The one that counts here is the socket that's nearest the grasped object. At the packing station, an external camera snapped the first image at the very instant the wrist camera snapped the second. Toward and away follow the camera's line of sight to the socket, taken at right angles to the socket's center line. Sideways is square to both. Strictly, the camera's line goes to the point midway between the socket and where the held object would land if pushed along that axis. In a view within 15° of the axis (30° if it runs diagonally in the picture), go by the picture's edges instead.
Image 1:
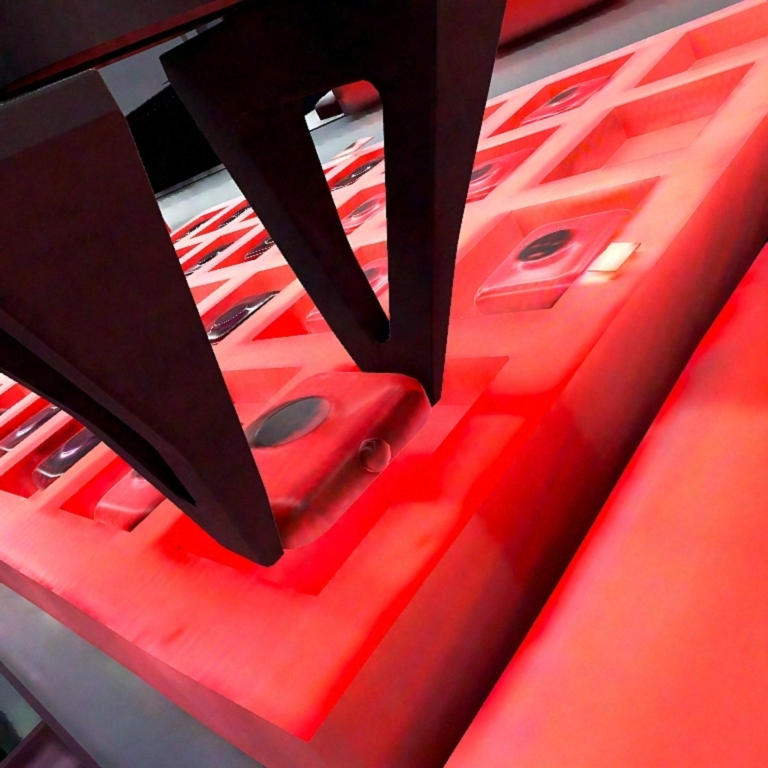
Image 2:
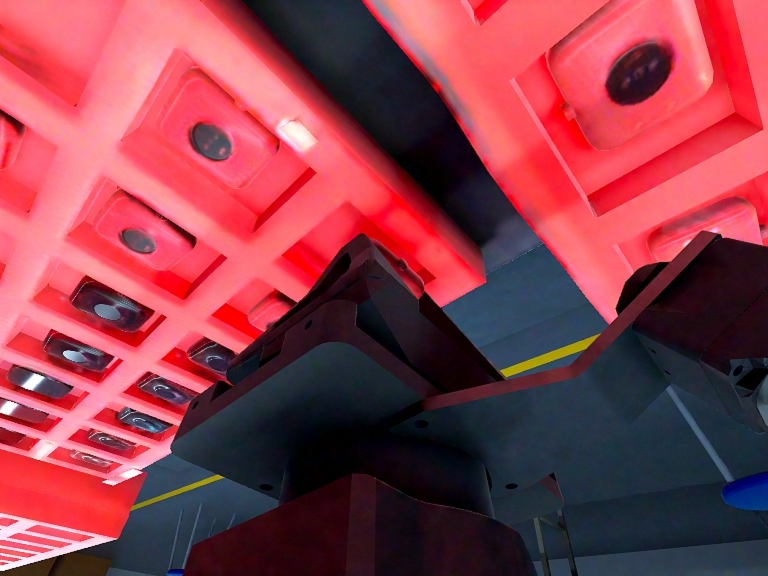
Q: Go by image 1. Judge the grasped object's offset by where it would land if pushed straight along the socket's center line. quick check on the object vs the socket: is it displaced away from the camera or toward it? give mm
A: toward the camera, 6.6 mm
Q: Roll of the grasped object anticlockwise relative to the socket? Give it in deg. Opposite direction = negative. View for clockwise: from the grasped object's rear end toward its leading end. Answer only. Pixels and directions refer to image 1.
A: 1
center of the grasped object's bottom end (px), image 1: (317, 465)
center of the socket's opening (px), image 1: (342, 452)
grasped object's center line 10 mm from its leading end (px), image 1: (294, 423)
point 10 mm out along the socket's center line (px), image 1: (316, 414)
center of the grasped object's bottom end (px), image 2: (375, 277)
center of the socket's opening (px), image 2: (360, 266)
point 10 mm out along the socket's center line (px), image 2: (358, 280)
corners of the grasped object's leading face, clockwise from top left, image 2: (320, 271), (369, 231), (429, 283), (380, 316)
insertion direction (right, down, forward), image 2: [0.05, -0.72, 0.69]
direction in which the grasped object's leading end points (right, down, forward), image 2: [0.05, -0.65, 0.76]
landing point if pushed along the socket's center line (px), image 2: (375, 272)
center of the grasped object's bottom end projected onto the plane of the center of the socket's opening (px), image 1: (328, 481)
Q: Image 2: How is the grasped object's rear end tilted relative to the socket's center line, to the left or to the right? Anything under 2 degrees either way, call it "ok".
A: ok
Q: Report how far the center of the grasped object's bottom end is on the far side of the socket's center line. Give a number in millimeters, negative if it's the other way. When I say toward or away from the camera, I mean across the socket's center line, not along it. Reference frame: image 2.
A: 2.4
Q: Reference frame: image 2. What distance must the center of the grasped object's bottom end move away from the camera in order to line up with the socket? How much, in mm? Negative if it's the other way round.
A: -2.4
